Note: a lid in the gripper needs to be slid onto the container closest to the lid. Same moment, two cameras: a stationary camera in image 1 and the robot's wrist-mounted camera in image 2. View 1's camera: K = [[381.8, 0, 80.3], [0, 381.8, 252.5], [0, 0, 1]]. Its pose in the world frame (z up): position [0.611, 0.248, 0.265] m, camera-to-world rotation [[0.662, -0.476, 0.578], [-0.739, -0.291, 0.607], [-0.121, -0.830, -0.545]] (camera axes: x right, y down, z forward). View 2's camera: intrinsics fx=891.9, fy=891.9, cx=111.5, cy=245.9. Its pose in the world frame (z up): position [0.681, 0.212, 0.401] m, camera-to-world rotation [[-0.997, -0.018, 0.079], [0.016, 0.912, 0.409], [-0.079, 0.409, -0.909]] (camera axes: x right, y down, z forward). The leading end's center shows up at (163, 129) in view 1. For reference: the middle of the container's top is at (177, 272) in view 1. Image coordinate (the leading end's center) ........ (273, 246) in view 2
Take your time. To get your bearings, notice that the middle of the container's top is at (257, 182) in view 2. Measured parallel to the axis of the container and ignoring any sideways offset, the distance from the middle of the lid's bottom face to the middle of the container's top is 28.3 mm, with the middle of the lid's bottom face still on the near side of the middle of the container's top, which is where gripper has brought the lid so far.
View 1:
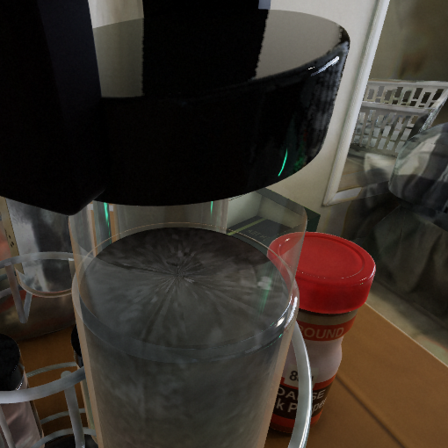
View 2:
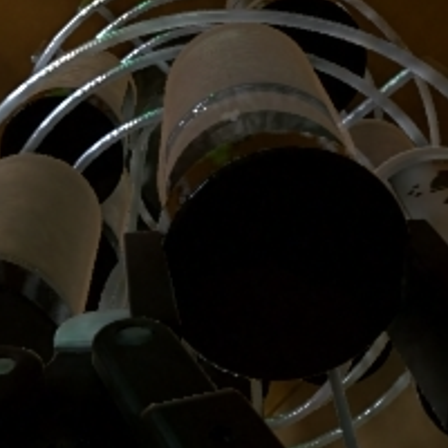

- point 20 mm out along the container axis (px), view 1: (179, 178)
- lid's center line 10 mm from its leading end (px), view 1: (163, 62)
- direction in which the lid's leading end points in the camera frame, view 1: [0.14, 0.76, 0.63]
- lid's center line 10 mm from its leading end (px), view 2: (284, 266)
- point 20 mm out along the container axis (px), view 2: (264, 217)
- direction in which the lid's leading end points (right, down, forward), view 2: [-0.02, -0.36, 0.93]
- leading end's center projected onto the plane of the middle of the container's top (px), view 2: (262, 192)
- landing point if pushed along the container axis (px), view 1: (163, 271)
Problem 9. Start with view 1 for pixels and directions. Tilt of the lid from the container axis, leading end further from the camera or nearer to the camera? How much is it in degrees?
further, 7°
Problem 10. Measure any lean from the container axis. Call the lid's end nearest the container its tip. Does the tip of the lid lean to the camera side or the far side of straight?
It leans to the far side, by 7°.
